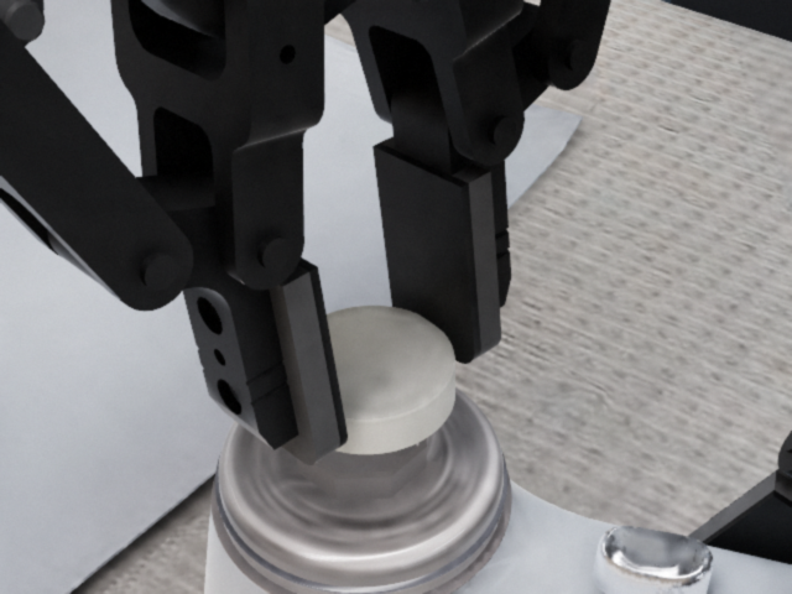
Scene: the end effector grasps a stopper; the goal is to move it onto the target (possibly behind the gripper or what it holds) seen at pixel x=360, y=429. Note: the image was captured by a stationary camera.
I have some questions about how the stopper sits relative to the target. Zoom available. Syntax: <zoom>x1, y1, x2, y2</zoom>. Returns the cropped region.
<zoom>230, 260, 530, 560</zoom>
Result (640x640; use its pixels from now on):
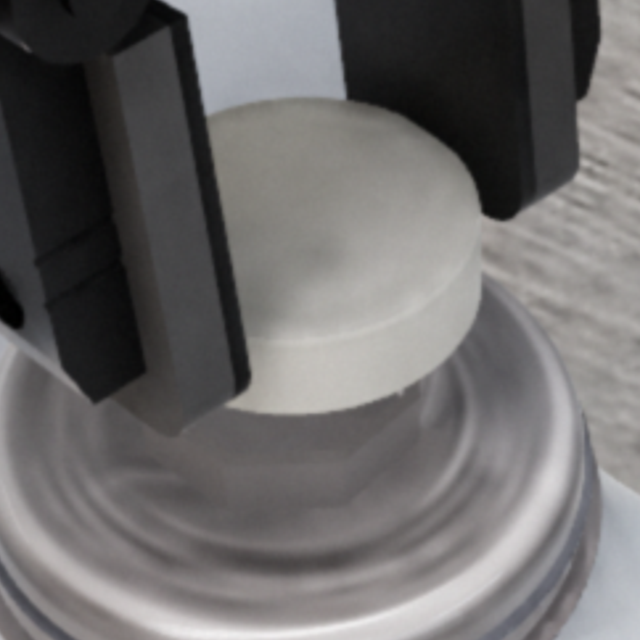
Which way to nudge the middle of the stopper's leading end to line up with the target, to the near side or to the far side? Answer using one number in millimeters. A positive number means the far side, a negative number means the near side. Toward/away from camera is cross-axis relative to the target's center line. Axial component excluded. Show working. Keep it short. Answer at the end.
Bottom at (299, 283), target at (279, 360)
Gap along the axis ≈ 7.2 mm
Pushed straight on, it lands at (300, 342)
Its miss has a component of 17.4 px to the far side
Scale that way ≈ 8.63 px/mm
Offset = 17.4 / 8.63 = 2.0 mm
Answer: -2.0
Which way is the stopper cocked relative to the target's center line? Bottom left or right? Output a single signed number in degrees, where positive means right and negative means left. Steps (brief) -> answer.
Bottom at (299, 283)
10 mm back along its center line: (293, 193)
If it were straight, that would be at (298, 197)
The difference has a component of 5.0 px left
At about 12.38 px/mm, that's 5.0 / 12.38 = 0.4 mm
Its top leans asin(0.4 / 10) = 2° that way, so its bottom points right
Answer: 2
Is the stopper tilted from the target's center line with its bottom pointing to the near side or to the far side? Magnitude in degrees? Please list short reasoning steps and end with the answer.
If it were straight, the stopper would be seen about 45° from end-on
It's seen about 47° from end-on
Its top leans 47 - 45 = 2° to the far side, so its bottom points to the near side
Answer: near side, 2°
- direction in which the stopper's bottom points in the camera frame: [0.04, 0.78, 0.63]
